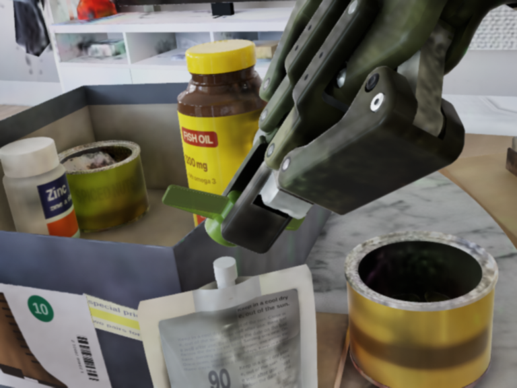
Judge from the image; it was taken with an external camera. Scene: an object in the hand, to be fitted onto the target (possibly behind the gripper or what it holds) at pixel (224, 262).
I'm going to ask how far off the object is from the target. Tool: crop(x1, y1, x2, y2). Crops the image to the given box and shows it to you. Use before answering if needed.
crop(160, 210, 260, 310)
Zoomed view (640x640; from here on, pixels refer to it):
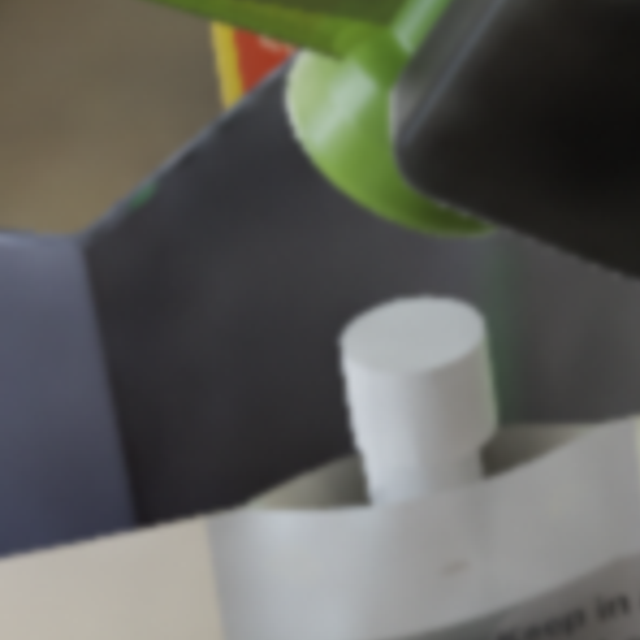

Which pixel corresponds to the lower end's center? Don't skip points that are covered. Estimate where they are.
(396, 161)

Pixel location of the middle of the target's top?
(412, 334)

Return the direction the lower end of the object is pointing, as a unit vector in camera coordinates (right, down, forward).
[-0.47, 0.75, 0.47]

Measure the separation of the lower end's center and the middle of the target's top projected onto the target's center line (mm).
13.0

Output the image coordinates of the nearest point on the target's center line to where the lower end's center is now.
(388, 163)

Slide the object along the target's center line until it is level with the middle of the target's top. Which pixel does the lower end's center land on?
(420, 332)

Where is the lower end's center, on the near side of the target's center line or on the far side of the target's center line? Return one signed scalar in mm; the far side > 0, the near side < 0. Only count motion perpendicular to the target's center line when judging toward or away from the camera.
+0.1

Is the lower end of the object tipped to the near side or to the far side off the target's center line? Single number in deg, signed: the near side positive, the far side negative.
-13

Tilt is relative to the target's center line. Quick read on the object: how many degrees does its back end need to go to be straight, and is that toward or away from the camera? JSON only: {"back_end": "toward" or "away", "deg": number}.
{"back_end": "away", "deg": 13}

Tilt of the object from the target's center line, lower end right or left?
Left

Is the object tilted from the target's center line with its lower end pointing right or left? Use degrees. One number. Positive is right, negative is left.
-32
